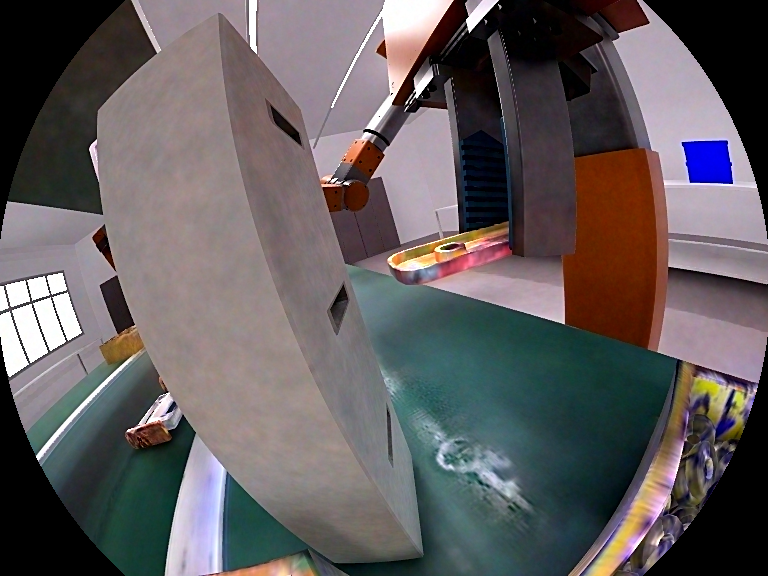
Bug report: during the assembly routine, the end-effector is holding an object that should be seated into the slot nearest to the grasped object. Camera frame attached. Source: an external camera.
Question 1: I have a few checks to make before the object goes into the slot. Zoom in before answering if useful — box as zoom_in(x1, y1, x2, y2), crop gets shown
zoom_in(240, 200, 520, 480)
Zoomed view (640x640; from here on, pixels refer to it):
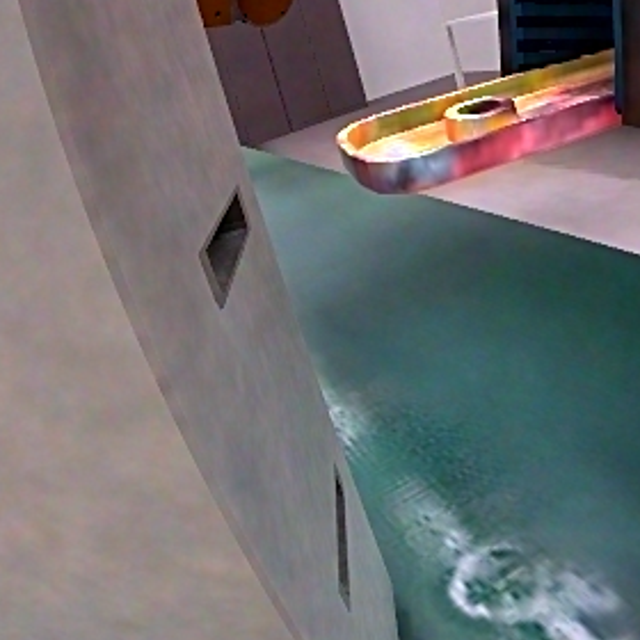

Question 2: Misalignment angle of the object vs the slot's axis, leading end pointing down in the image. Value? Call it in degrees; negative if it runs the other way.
2

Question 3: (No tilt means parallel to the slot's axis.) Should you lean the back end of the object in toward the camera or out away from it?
toward

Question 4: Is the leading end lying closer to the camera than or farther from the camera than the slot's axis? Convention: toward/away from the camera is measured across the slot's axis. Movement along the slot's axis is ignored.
farther

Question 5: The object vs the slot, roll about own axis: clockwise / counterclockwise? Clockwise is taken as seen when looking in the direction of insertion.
counterclockwise

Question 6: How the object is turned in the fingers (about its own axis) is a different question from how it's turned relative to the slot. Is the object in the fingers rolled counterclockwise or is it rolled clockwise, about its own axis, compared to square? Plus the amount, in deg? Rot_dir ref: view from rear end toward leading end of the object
counterclockwise, 5°

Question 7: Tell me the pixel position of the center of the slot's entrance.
[230, 237]

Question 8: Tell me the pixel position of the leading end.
[348, 165]

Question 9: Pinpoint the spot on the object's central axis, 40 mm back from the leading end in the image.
[595, 88]

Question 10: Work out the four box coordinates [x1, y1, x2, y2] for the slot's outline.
[205, 192, 248, 297]

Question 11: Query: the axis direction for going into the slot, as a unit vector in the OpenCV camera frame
[-0.96, 0.27, 0.06]

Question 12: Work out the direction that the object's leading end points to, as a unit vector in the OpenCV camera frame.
[-0.94, 0.31, -0.11]

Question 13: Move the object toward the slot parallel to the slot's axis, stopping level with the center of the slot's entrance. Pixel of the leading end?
[230, 199]

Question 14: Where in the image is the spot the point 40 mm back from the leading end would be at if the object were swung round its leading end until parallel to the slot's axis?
[619, 92]
